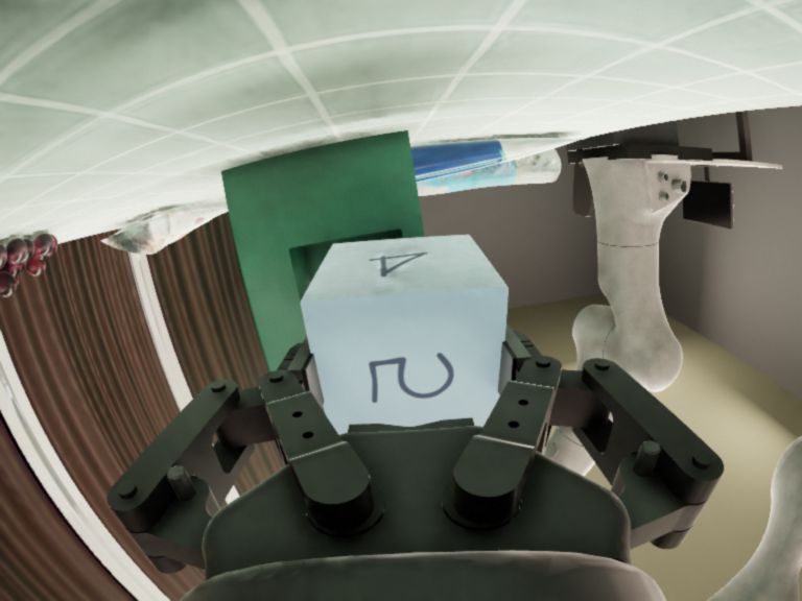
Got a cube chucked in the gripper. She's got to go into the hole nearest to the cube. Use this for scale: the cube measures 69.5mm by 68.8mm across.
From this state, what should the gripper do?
Swing the cube's back end 7° toward the camera, pivoting on its leading end. Roll it 5° counterclockwise, as seen from its back end. Move the cube 29.8 mm left and 10.6 mm away from the camera. Then push it straight in.
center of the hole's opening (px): [353, 293]
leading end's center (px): [405, 300]
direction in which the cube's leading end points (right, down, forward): [-0.01, -0.41, 0.91]
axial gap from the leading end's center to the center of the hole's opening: 32.7 mm
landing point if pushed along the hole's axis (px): [404, 284]
